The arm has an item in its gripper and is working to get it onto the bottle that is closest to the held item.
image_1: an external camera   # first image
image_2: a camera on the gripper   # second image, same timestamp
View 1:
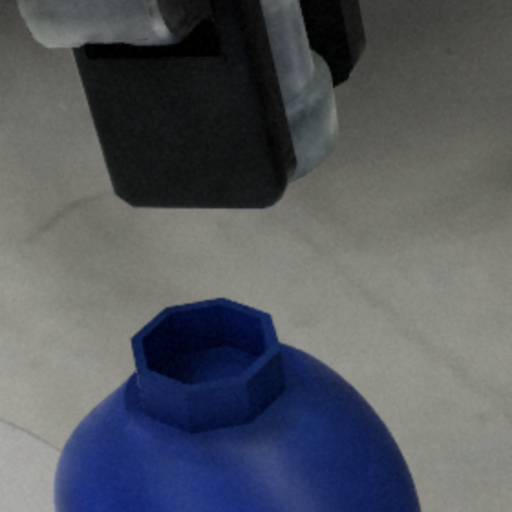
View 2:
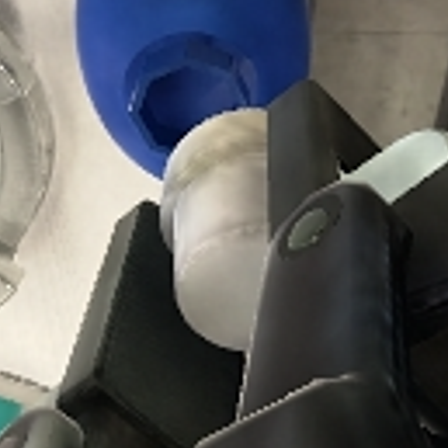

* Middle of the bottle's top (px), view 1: (204,343)
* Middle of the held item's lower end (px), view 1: (238,146)
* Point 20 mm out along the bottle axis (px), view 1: (183,214)
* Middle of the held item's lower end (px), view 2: (253,186)
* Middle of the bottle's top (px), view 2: (189,112)
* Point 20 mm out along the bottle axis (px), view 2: (184,180)
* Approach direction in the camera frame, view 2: [-0.04, -0.55, 0.83]
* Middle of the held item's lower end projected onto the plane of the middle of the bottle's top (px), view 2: (249,100)
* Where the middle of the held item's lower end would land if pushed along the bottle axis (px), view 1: (262,306)

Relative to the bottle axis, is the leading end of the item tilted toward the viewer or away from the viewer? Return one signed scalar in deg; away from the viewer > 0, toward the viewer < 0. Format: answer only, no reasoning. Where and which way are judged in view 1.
-1

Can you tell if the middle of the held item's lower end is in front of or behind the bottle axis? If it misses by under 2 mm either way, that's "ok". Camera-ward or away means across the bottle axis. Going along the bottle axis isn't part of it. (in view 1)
Behind

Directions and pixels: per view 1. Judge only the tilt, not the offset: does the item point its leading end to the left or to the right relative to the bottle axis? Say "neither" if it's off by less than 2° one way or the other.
neither
